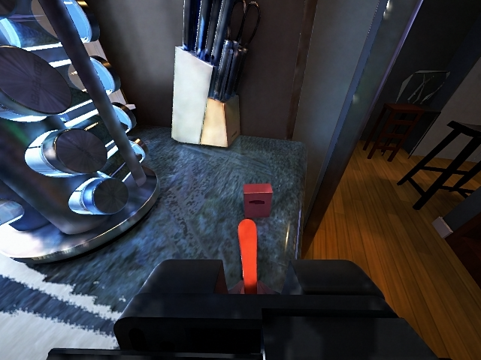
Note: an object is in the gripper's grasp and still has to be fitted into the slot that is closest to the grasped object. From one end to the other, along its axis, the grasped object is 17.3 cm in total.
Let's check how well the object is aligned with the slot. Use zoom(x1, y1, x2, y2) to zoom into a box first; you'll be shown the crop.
zoom(180, 170, 310, 300)
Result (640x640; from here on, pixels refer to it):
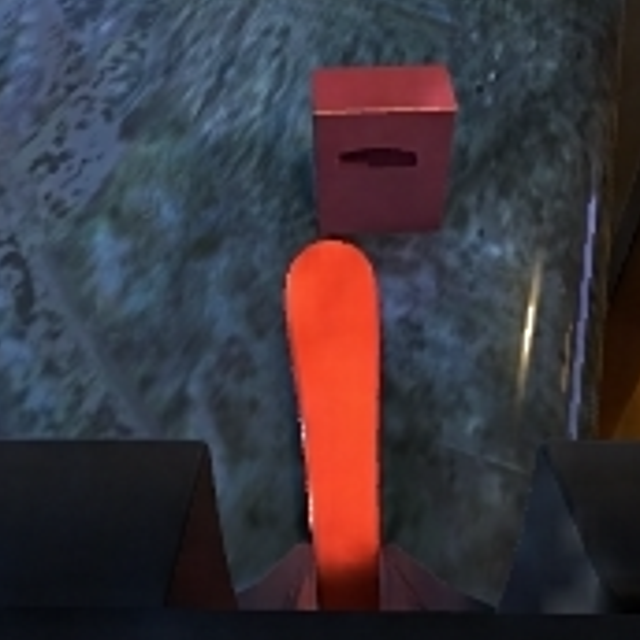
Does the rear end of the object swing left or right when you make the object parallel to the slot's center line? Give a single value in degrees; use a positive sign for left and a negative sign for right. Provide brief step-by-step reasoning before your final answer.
Leading end at (329, 245)
50 mm back along its center line: (343, 443)
If it were straight, that would be at (342, 442)
The difference has a component of 1.3 px right
At about 4.84 px/mm, that's 1.3 / 4.84 = 0.3 mm
Its rear end leans asin(0.3 / 50) = 0° that way
Final answer: 0
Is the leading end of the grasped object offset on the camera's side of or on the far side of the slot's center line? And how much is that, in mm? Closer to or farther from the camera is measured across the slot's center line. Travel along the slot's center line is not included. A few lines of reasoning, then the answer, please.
Leading end at (329, 245), slot at (376, 158)
Gap along the axis ≈ 26.5 mm
Pushed straight in, it lands at (325, 170)
Its miss has a component of 7.5 px away from the camera
Scale that way ≈ 2.44 px/mm
Offset = 7.5 / 2.44 = 3.1 mm
Final answer: far side, 3.1 mm
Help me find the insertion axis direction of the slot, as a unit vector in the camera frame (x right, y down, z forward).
[-0.02, -0.61, 0.79]
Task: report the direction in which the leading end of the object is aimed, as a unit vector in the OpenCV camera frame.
[-0.02, -0.62, 0.79]
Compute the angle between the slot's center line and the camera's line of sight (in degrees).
46 degrees
